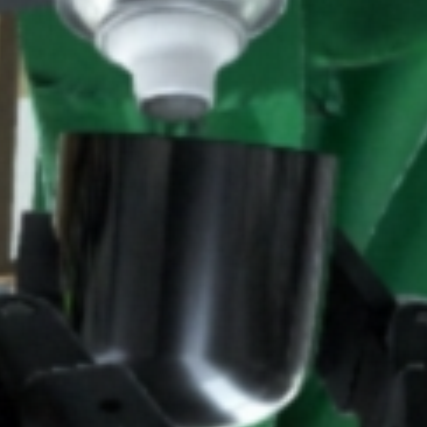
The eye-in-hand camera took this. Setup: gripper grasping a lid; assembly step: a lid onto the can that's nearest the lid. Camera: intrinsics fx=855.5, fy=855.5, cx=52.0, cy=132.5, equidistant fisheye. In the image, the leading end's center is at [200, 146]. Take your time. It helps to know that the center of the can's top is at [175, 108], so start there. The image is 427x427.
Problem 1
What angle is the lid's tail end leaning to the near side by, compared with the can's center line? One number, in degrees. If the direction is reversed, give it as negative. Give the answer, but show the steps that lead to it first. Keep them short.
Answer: If it were straight, the lid would be seen about 70° from end-on
It's seen about 87° from end-on
Its tail end leans 87 - 70 = 17° to the far side, so its leading end points to the near side
=> -17
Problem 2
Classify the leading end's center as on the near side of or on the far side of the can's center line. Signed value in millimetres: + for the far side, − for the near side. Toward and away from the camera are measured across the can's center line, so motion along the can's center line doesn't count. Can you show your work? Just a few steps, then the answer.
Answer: Leading end at [200, 146], can at [175, 108]
Gap along the axis ≈ 10.9 mm
Pushed straight on, it lands at [198, 93]
Its miss has a component of 13.6 px to the near side
Scale that way ≈ 2.01 px/mm
Offset = 13.6 / 2.01 = 6.8 mm
=> -6.8
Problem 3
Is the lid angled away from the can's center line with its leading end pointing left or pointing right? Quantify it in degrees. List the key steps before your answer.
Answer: Leading end at [200, 146]
50 mm back along its center line: [172, 406]
If it were straight, that would be at [205, 415]
The difference has a component of 33.7 px left
At about 5.45 px/mm, that's 33.7 / 5.45 = 6.2 mm
Its tail end leans asin(6.2 / 50) = 7° that way, so its leading end points right
=> right, 7 degrees
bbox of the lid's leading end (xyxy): [59, 130, 340, 160]
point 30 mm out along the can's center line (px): [178, 254]
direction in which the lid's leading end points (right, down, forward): [0.10, -0.99, 0.05]
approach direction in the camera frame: [0.02, -0.93, 0.36]
